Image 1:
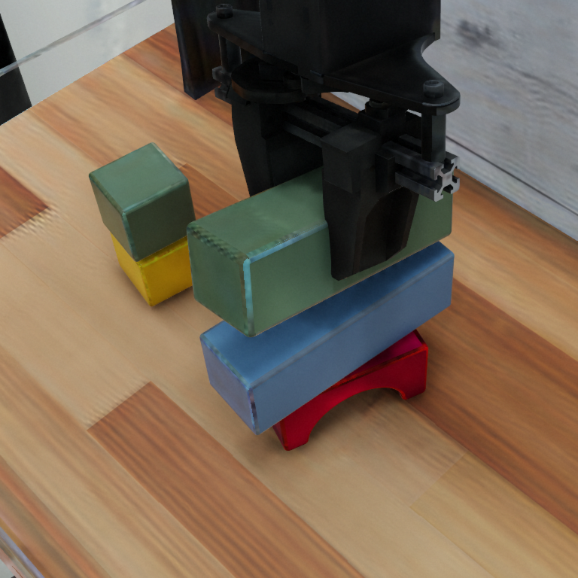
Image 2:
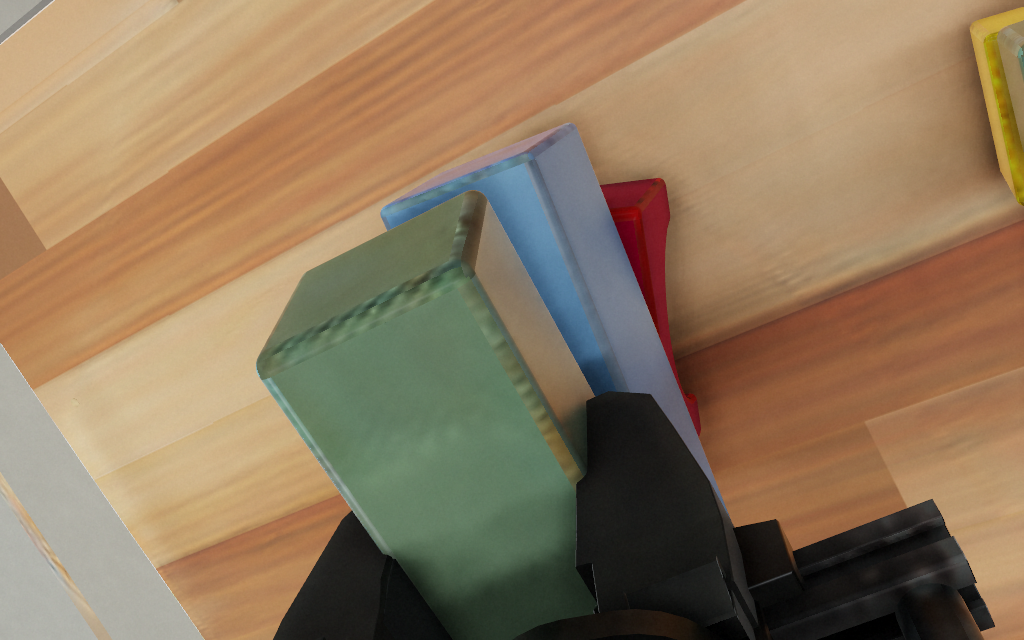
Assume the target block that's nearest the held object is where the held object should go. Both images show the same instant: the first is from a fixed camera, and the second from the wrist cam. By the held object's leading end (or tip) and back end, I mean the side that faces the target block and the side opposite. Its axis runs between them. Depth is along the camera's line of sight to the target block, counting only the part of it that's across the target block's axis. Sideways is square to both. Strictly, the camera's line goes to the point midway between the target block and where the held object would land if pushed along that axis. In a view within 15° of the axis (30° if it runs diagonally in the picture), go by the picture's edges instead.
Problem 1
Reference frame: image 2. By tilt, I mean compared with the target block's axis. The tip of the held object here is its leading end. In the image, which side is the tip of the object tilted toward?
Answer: Left
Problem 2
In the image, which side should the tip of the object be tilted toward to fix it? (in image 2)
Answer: Right
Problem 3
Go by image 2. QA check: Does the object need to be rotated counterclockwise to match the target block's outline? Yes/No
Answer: No
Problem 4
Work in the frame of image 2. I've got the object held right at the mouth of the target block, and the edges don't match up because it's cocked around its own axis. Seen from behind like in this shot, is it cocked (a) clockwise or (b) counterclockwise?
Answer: b
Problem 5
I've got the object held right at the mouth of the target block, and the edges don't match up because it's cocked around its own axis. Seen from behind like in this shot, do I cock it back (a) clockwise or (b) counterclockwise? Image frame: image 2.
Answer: a
